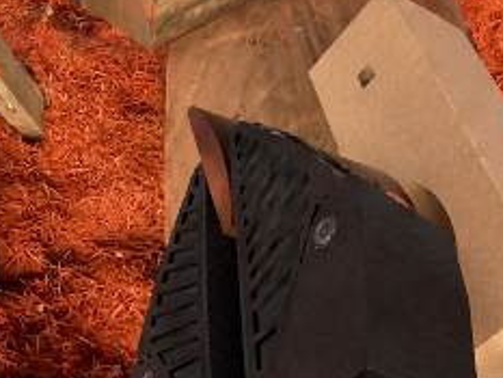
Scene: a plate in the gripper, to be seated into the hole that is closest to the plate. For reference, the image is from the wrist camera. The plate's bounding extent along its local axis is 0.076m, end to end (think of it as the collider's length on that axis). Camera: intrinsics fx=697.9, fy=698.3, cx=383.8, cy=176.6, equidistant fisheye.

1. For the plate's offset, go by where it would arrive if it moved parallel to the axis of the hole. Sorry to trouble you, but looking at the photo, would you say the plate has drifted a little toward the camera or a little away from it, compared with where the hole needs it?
away

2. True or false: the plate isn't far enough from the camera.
False

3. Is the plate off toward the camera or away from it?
away

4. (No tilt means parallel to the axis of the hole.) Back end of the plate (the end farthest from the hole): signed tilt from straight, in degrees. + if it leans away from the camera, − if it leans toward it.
-9°

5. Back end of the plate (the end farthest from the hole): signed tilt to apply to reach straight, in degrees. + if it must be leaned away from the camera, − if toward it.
9°

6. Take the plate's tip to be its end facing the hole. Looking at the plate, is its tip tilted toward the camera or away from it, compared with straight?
away
